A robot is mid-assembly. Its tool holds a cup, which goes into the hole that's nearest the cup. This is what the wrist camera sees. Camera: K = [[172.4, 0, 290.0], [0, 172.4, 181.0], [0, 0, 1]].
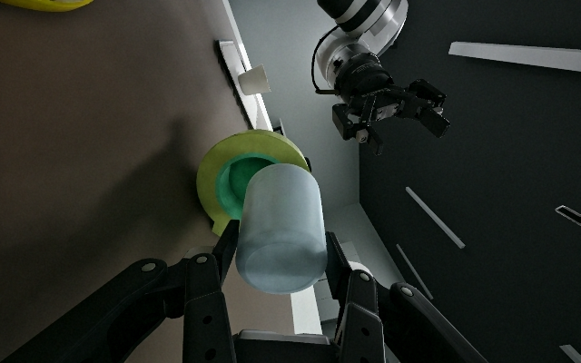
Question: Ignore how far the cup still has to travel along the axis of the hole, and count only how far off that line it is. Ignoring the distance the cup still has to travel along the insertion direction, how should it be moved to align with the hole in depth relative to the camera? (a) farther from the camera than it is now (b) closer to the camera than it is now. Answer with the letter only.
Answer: a
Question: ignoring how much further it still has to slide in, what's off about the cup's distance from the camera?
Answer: it's too close
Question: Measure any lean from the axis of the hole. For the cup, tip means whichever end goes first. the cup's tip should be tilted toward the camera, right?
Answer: no
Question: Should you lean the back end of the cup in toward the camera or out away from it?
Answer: toward
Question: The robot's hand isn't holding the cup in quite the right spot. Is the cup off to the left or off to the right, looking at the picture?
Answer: It's off to the right.
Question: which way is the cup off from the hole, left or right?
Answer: right
